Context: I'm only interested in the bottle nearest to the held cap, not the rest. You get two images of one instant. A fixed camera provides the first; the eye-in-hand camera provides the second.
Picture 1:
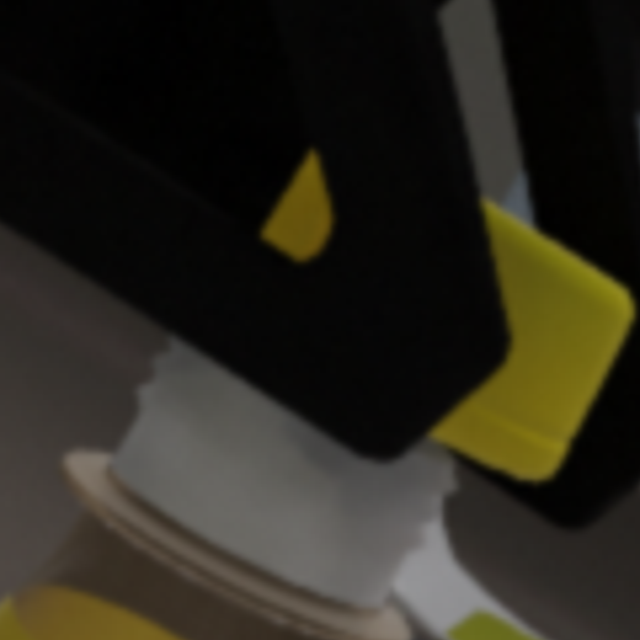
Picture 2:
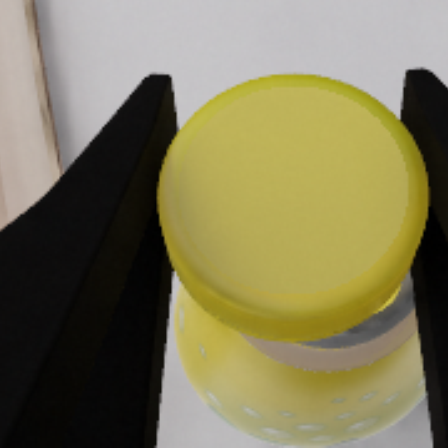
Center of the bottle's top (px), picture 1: [326, 389]
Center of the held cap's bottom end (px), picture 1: [391, 390]
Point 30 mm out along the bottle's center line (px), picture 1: [494, 66]
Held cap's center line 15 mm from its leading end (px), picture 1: [476, 237]
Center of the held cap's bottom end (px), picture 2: [291, 226]
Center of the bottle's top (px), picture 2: [334, 244]
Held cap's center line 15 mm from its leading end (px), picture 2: [293, 193]
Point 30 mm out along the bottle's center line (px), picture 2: [351, 181]
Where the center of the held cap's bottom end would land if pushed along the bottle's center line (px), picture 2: [291, 230]
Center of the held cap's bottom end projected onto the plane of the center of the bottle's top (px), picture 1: [378, 414]

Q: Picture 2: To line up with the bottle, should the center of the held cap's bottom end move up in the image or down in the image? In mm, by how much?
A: Down, 2 mm

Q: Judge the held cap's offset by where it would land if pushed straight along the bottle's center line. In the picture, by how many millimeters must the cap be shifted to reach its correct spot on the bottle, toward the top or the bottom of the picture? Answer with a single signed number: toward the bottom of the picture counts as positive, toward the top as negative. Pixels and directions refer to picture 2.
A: +2 mm

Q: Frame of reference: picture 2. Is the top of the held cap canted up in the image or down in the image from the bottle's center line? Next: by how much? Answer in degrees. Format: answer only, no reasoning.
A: Up, 1 deg

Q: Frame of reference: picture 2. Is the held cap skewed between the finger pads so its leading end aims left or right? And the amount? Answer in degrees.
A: 0 deg
